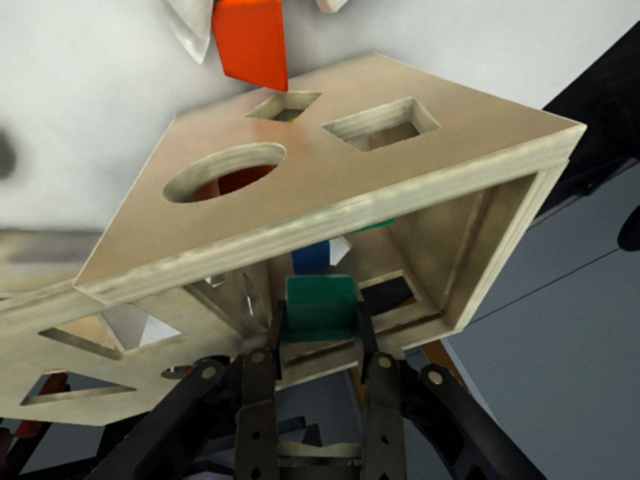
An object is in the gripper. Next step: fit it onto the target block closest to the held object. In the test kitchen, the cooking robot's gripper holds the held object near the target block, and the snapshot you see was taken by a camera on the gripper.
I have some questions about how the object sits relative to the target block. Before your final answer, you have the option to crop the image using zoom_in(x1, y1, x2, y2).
zoom_in(250, 190, 410, 350)
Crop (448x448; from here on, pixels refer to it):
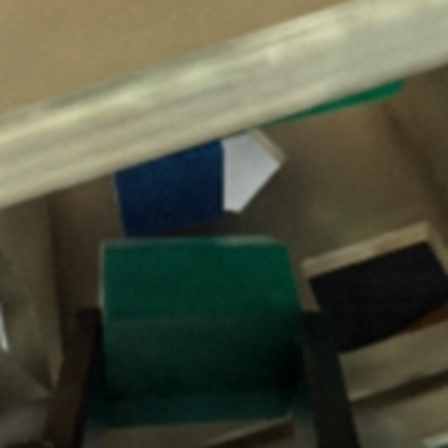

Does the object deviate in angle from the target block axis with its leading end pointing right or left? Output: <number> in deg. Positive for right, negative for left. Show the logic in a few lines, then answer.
Leading end at [182, 255]
30 mm back along its center line: [196, 374]
If it were straight, that would be at [212, 369]
The difference has a component of 16.8 px left
At about 4.69 px/mm, that's 16.8 / 4.69 = 3.6 mm
Its back end leans asin(3.6 / 30) = 7° that way, so its leading end points right
Final answer: 7

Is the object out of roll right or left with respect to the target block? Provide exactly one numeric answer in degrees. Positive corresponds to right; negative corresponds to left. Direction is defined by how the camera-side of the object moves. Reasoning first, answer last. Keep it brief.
Across its leading end, its midline runs from [99, 257] to [262, 253]
Matched to the target block, that would run from [100, 264] to [263, 246]
So it's rolled about 8° right
Final answer: 8

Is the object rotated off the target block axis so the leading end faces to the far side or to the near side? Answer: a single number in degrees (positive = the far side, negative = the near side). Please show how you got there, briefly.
If it were straight, the object would be seen about 56° from end-on
It's seen about 57° from end-on
Its back end leans 57 - 56 = 1° to the far side, so its leading end points to the near side
Final answer: -1

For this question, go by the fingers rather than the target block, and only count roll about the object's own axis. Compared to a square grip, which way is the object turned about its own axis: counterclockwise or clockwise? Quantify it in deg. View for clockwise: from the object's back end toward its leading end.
7 deg clockwise
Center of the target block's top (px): [172, 197]
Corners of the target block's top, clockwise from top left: [111, 170], [225, 149], [225, 220], [124, 240]
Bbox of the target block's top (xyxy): [111, 149, 225, 240]
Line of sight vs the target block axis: 51 deg
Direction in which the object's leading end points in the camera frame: [-0.11, -0.73, 0.68]
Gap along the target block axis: 20.9 mm
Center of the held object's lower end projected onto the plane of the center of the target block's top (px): [166, 191]
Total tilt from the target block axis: 7 deg
